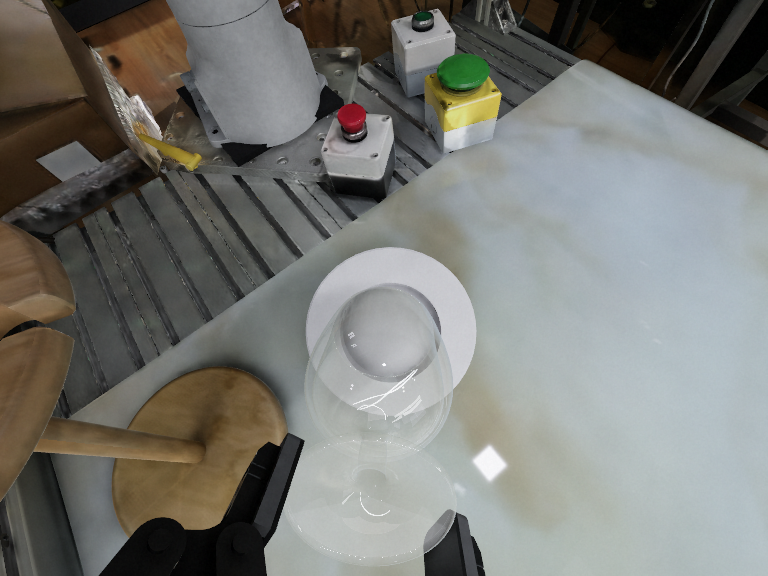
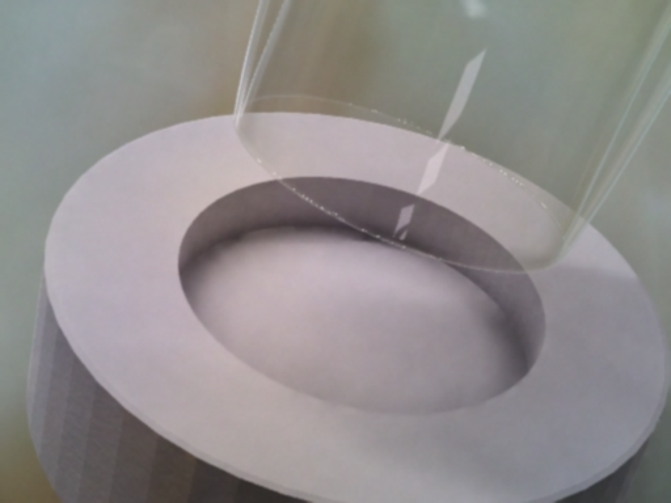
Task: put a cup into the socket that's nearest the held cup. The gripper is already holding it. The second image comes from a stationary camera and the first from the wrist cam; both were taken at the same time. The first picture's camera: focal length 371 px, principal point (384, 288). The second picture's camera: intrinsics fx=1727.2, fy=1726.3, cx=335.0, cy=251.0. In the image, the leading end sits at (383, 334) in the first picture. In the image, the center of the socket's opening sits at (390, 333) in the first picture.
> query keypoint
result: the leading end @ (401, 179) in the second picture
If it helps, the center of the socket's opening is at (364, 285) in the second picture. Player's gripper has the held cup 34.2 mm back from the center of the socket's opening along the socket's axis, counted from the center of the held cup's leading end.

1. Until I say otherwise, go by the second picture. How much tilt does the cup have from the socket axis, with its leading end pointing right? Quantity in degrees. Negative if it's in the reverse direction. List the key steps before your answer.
Leading end at (401, 179)
30 mm back along its center line: (458, 46)
If it were straight, that would be at (436, 53)
The difference has a component of 20.4 px right
At about 5.13 px/mm, that's 20.4 / 5.13 = 4.0 mm
Its back end leans asin(4.0 / 30) = 8° that way, so its leading end points left
Final answer: -8

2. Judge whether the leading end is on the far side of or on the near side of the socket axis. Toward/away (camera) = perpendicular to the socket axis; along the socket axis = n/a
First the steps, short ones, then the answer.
Leading end at (401, 179), socket at (364, 285)
Gap along the axis ≈ 34.2 mm
Pushed straight in, it lands at (366, 308)
Its miss has a component of 21.9 px to the near side
Scale that way ≈ 2.75 px/mm
Offset = 21.9 / 2.75 = 8.0 mm
Final answer: Near side

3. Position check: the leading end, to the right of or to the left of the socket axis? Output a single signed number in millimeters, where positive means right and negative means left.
1.7

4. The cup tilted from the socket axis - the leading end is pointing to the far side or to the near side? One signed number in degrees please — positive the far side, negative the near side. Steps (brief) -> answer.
If it were straight, the cup would be seen about 57° from end-on
It's seen about 71° from end-on
Its back end leans 71 - 57 = 14° to the far side, so its leading end points to the near side
Final answer: -14
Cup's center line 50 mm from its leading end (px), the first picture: (380, 373)
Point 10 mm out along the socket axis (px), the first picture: (390, 335)
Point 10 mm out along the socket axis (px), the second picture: (373, 249)
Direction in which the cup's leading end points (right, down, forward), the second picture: [-0.36, 0.85, 0.38]
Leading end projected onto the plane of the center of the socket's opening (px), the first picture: (384, 325)
